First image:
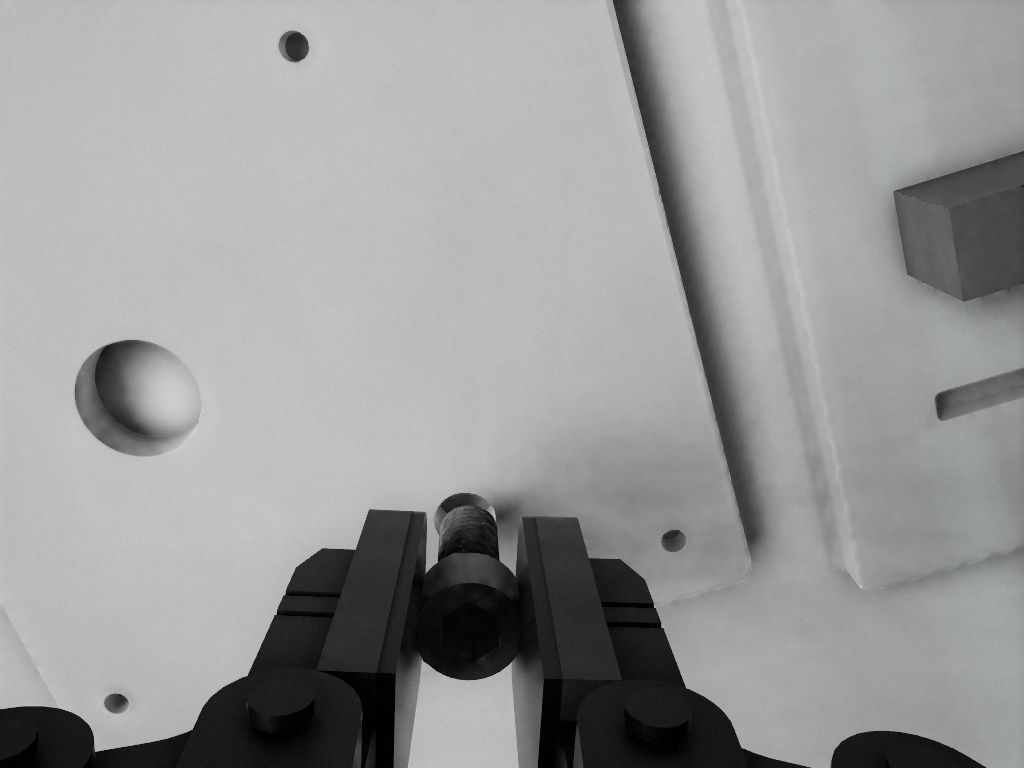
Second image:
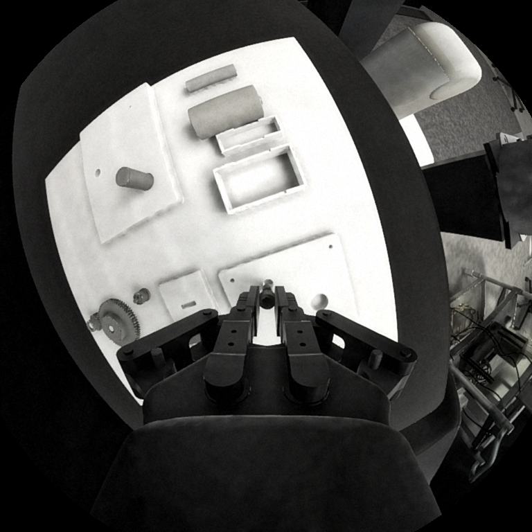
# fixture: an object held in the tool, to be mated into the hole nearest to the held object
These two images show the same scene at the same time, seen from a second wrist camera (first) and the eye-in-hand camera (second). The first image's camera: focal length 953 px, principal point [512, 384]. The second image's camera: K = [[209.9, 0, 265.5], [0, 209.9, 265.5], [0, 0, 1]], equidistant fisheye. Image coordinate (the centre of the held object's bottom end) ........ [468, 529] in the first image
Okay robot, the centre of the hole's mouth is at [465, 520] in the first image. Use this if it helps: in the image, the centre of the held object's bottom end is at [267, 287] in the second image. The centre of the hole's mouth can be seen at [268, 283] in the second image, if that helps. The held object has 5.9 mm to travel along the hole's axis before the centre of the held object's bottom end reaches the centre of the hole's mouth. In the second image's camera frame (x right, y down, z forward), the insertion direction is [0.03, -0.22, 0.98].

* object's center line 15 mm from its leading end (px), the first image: [468, 578]
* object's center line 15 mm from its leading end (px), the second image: [267, 294]
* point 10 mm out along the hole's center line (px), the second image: [268, 287]
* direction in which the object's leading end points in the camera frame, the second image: [0.03, -0.27, 0.96]
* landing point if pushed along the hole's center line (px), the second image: [267, 285]
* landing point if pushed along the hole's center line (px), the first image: [468, 511]
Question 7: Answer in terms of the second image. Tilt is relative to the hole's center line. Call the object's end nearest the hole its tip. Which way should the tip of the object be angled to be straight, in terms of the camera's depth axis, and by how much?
Away from the camera, 3°
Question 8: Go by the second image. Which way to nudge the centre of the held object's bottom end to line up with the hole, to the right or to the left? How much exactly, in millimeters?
right, 0.3 mm
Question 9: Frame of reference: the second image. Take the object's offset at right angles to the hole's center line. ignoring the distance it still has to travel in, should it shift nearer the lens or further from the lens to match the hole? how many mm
nearer the lens, 1.6 mm
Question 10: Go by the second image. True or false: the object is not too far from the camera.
False
